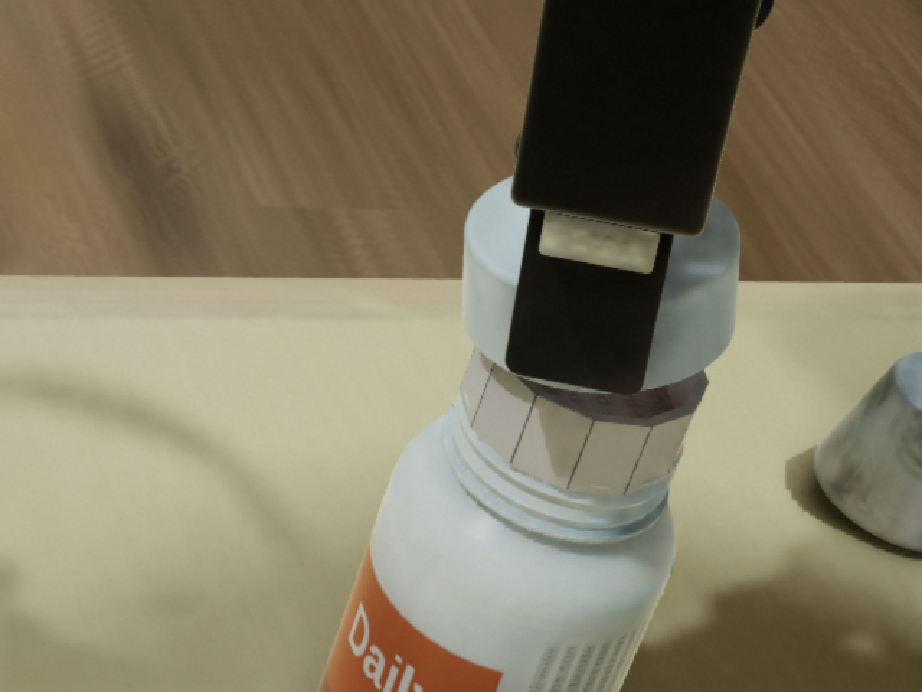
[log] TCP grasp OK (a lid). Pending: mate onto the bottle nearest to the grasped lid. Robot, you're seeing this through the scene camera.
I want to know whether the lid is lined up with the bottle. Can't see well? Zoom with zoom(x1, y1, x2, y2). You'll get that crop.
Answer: zoom(270, 0, 770, 500)
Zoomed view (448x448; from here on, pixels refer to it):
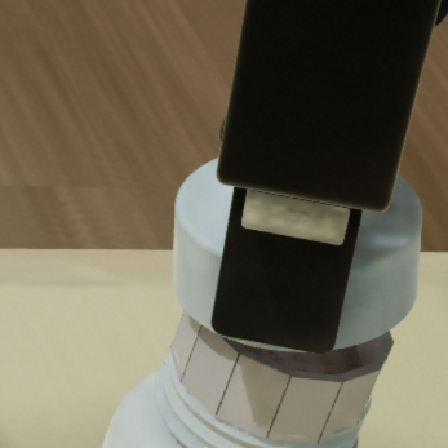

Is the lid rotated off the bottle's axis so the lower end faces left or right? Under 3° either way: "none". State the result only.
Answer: right

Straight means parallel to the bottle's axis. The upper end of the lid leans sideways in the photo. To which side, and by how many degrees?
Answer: Left, 15°

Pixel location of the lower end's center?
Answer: [294, 283]

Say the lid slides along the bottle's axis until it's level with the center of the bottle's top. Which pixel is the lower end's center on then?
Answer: [283, 312]

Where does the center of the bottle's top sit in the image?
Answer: [294, 314]

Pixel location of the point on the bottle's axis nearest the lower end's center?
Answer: [305, 285]

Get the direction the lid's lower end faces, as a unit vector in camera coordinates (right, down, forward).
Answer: [-0.01, 0.83, 0.55]
